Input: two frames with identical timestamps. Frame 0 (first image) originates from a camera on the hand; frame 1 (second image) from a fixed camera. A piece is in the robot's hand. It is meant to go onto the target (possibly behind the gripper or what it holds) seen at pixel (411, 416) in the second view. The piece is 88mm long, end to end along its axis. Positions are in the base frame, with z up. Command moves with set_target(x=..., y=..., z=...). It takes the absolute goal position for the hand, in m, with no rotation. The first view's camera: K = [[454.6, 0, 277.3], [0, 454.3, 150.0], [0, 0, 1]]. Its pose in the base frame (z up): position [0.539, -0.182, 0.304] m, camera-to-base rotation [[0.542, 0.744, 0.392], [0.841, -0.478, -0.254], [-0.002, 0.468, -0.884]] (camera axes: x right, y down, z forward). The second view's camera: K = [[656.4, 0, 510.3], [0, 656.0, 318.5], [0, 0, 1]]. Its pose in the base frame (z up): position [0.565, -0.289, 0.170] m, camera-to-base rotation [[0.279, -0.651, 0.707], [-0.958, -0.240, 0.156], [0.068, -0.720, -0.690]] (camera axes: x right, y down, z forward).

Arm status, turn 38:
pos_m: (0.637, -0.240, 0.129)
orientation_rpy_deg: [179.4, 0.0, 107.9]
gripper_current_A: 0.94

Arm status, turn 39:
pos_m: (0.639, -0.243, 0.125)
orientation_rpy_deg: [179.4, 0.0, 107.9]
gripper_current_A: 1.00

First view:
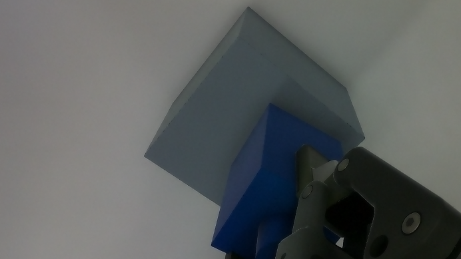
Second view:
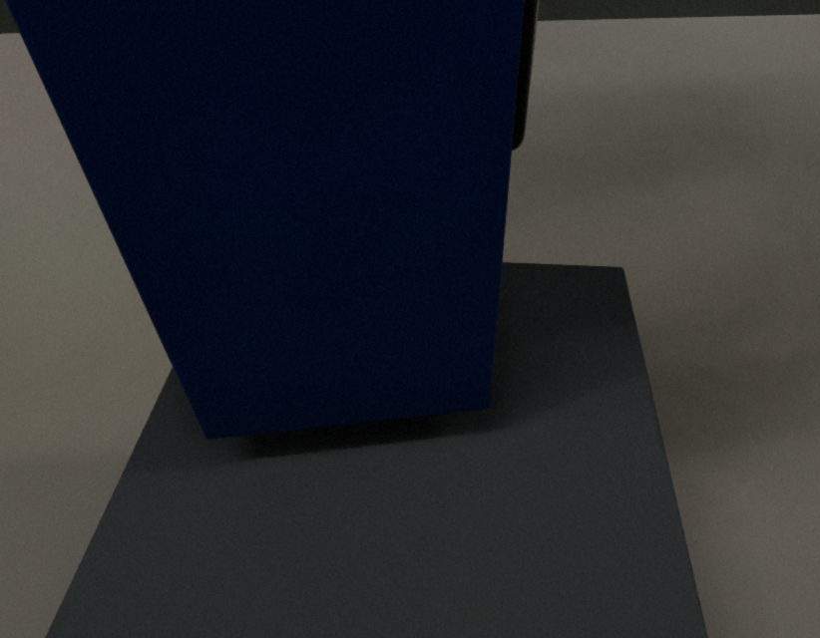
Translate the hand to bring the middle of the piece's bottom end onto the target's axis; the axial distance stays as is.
set_target(x=0.630, y=-0.258, z=0.125)
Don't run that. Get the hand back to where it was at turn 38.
set_target(x=0.637, y=-0.240, z=0.129)
